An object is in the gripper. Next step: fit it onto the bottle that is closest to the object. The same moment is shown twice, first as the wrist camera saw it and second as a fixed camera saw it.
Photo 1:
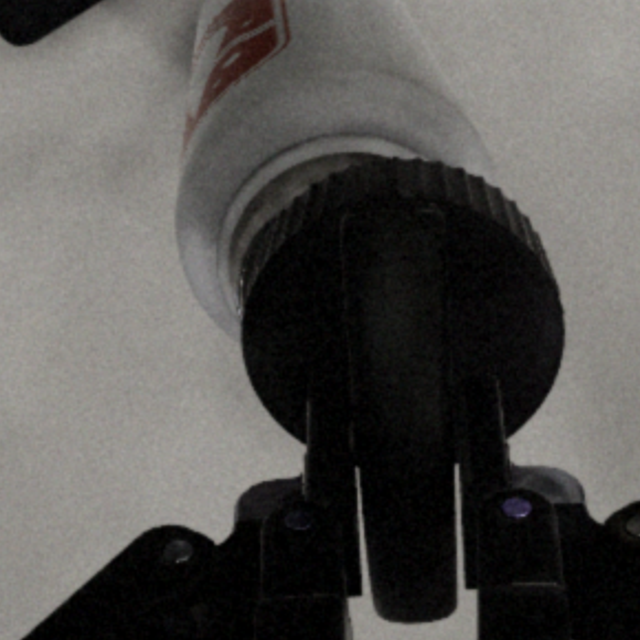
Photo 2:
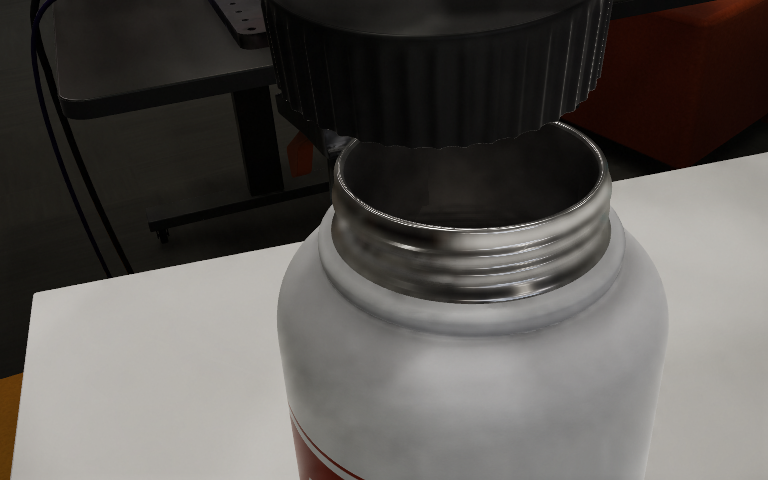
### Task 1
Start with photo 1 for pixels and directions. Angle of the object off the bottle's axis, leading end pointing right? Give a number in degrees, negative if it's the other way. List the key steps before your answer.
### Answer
Leading end at (401, 294)
50 mm back along its center line: (405, 426)
If it were straight, that would be at (436, 421)
The difference has a component of 31.7 px left
At about 5.29 px/mm, that's 31.7 / 5.29 = 6.0 mm
Its rear end leans asin(6.0 / 50) = 7° that way, so its leading end points right
Final answer: 7

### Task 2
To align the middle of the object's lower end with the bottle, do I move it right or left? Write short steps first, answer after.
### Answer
Leading end at (401, 294), bottle at (353, 291)
Gap along the axis ≈ 17.8 mm
Pushed straight on, it lands at (391, 258)
Its miss has a component of 45.1 px right
Scale that way ≈ 4.13 px/mm
Offset = 45.1 / 4.13 = 10.9 mm
Final answer: Left

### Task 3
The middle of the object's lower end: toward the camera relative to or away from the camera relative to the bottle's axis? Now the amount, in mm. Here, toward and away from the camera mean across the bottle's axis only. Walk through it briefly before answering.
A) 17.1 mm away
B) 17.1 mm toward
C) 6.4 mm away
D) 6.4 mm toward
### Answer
Photo 1: leading end at (401, 294), bottle at (353, 291)
Photo 2: leading end at (436, 61), bottle at (469, 159)
Let g be the gap along the axis, d the offset away from photo 1's camera, and s the offset to the right in photo 1
s ≈ 10.9 mm
In photo 1 it looks 2.7 mm out along the axis: 0.49 g + 0.87 d - 0.04 s = 2.7
In photo 2 it looks 20.7 mm out along the axis: 0.89 g + 0.02 d + 0.46 s = 20.7
Solving: g = 17.8 mm, d = -6.4 mm
Final answer: D

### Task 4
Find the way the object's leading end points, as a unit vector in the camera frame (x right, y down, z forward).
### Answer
[0.00, -0.51, 0.86]

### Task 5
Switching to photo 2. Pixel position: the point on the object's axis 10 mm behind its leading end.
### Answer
(435, 16)

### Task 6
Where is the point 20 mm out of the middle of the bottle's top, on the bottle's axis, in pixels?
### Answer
(469, 69)

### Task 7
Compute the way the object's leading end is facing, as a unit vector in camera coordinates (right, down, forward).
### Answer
[0.06, 0.77, 0.64]

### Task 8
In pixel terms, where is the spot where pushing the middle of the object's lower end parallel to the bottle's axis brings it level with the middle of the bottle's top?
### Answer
(437, 137)

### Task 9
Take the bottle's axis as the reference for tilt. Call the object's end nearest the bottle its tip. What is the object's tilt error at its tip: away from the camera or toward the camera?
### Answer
The tip is off by 7° away from the camera.

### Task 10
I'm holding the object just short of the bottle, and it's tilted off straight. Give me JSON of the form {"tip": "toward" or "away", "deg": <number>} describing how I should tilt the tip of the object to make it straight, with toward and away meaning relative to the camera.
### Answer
{"tip": "toward", "deg": 7}
